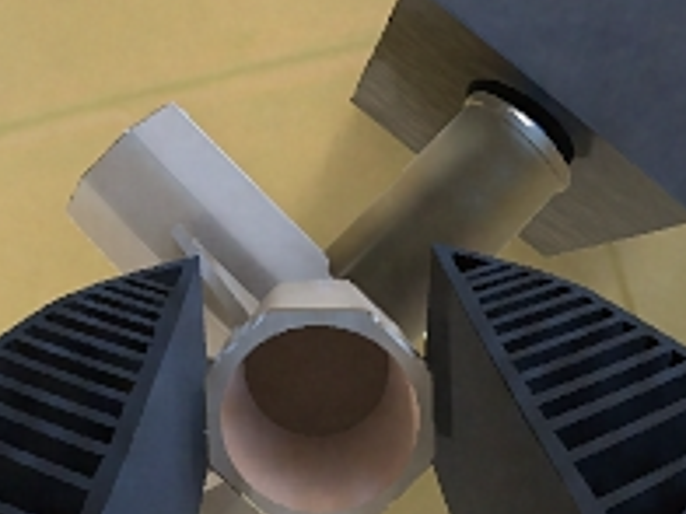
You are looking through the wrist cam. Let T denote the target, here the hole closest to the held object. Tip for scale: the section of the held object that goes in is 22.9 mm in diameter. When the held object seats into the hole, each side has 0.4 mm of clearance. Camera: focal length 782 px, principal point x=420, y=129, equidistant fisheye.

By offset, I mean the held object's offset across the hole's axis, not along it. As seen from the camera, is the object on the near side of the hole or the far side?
near
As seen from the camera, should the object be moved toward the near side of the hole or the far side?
far
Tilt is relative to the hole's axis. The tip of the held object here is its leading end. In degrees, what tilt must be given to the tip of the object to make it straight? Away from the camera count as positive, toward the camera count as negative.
+7.6°
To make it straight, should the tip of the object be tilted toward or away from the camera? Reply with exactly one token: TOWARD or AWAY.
AWAY
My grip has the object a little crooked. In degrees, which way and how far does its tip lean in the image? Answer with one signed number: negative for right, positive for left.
-6.8°
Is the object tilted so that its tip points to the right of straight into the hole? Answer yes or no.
yes
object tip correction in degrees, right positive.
-6.8
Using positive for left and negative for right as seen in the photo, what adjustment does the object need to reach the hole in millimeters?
+2.1 mm
